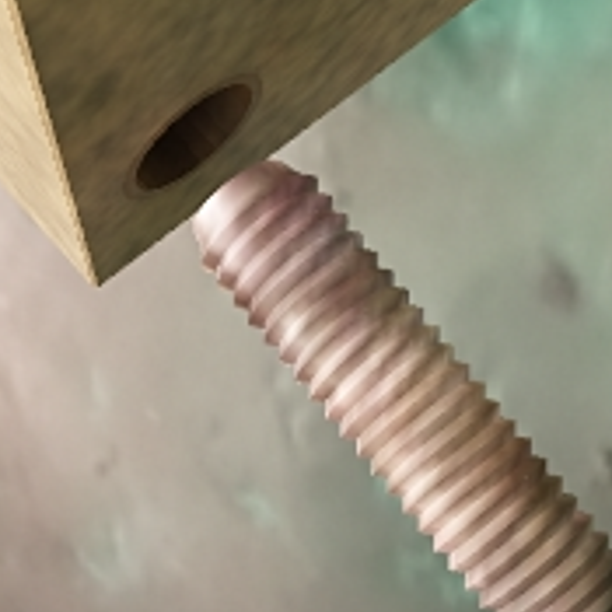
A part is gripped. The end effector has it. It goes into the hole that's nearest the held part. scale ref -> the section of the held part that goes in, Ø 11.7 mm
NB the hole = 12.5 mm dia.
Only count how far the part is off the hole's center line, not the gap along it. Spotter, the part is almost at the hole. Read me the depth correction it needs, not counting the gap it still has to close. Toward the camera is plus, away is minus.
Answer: -3 mm
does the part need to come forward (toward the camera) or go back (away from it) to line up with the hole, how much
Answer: back, 3 mm
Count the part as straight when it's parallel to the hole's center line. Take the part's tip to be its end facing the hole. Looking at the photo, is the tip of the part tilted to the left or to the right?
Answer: To the right.
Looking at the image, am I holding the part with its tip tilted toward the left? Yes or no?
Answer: No
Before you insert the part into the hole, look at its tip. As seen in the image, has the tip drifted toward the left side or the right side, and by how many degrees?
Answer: The right side, 2.4 degrees
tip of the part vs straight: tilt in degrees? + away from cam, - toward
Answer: +2.0°
